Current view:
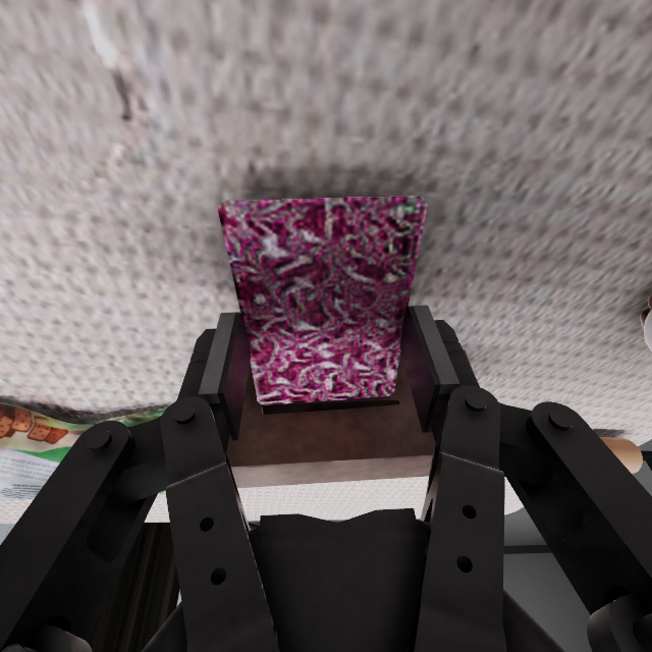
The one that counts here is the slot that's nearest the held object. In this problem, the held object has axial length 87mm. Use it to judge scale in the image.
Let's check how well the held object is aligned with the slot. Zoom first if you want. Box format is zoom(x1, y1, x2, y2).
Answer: zoom(160, 180, 490, 510)
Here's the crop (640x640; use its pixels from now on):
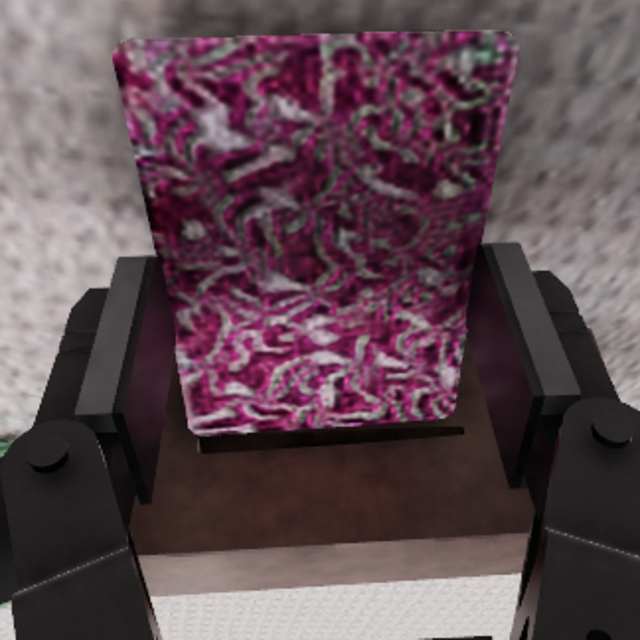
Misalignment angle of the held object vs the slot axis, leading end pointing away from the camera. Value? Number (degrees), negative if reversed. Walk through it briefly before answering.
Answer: If it were straight, the held object would be seen about 29° from end-on
It's seen about 38° from end-on
Its rear end leans 38 - 29 = 9° away from the camera, so its leading end points towards the camera
Answer: -9
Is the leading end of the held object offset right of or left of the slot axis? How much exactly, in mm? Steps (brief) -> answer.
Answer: Leading end at x=323, y=426, slot at x=332, y=439
Gap along the axis ≈ 5.8 mm
Pushed straight in, it lands at x=322, y=439
Its miss has a component of 10.1 px left
Scale that way ≈ 4.49 px/mm
Offset = 10.1 / 4.49 = 2.2 mm
Answer: 2.2 mm left
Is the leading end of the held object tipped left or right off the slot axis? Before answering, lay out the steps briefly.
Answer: Leading end at x=323, y=426
50 mm back along its center line: x=319, y=245
If it were straight, that would be at x=331, y=277
The difference has a component of 14.4 px left
At about 5.97 px/mm, that's 14.4 / 5.97 = 2.4 mm
Its rear end leans asin(2.4 / 50) = 3° that way, so its leading end points right
Answer: Right
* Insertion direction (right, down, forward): [-0.03, 0.64, 0.77]
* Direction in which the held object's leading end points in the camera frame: [0.01, 0.75, 0.66]
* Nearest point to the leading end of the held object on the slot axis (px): x=333, y=426
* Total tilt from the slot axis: 9°
